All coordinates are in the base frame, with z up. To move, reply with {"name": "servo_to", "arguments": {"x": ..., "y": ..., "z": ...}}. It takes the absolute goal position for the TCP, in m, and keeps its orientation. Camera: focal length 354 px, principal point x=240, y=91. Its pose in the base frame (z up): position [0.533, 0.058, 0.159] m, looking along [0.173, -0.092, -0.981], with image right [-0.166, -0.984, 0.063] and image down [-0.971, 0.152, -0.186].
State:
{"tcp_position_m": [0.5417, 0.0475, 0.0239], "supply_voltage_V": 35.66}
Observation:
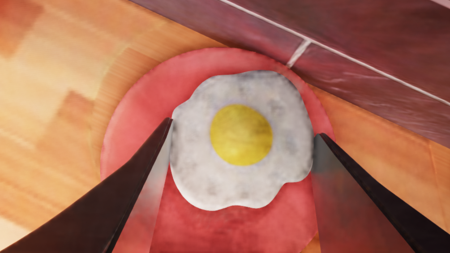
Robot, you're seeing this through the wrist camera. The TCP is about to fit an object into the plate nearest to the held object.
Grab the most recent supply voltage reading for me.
35.66 V
